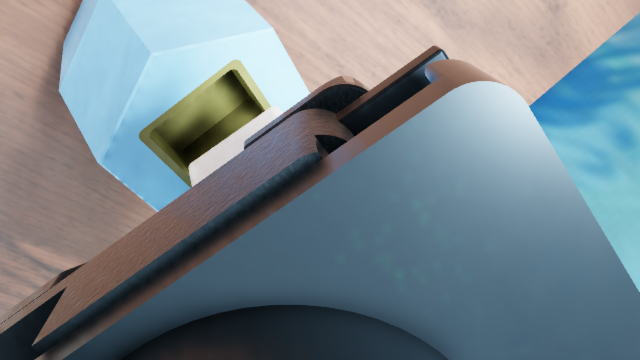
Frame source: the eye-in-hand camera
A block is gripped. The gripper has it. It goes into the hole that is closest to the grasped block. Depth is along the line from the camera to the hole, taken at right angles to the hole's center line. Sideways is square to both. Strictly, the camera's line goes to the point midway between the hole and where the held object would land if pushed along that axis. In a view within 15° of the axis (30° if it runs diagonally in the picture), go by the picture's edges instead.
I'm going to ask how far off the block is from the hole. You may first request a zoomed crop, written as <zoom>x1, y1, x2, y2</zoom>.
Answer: <zoom>60, 0, 380, 320</zoom>
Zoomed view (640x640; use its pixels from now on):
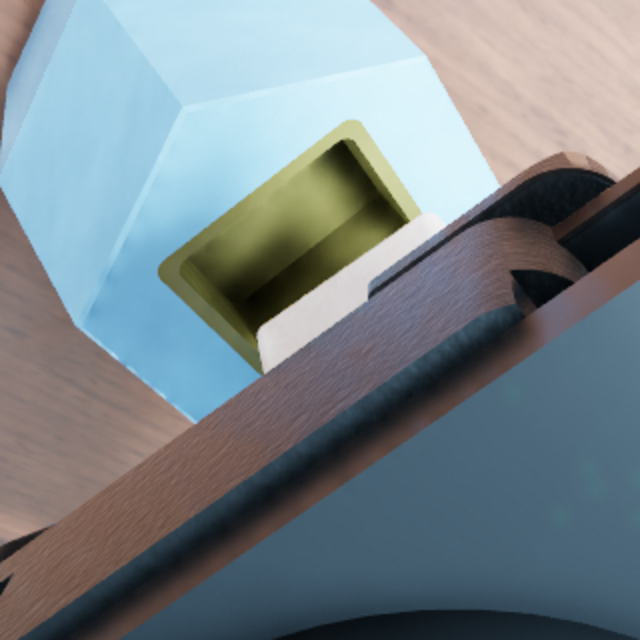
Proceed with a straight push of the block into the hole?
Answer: Not yet. Tilt the block's back end 12.0° right and 12.8° to the far side, pivoting on its leading end. Twist it 5.6° clockwise, as seen from its back end. Move the block 4 mm left and 2 mm to the near side. Then slide it straight in.
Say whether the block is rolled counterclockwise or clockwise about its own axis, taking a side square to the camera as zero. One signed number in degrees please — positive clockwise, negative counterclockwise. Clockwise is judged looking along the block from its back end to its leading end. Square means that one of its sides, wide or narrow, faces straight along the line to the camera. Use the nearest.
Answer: -19.8
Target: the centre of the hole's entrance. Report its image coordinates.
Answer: (312, 261)
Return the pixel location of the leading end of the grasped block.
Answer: (401, 333)
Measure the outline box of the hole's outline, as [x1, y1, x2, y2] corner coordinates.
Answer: [173, 133, 433, 374]
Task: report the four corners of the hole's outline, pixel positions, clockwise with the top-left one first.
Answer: (173, 268), (349, 133), (433, 254), (280, 374)
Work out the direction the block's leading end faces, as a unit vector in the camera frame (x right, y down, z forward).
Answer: [-0.27, -0.61, 0.74]
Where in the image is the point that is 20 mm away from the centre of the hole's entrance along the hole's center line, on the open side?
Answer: (373, 341)
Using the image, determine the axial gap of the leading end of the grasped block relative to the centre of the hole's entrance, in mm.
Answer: 20
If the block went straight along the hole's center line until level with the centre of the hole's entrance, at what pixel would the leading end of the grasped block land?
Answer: (339, 253)
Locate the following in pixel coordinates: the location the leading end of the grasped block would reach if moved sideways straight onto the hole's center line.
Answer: (374, 342)
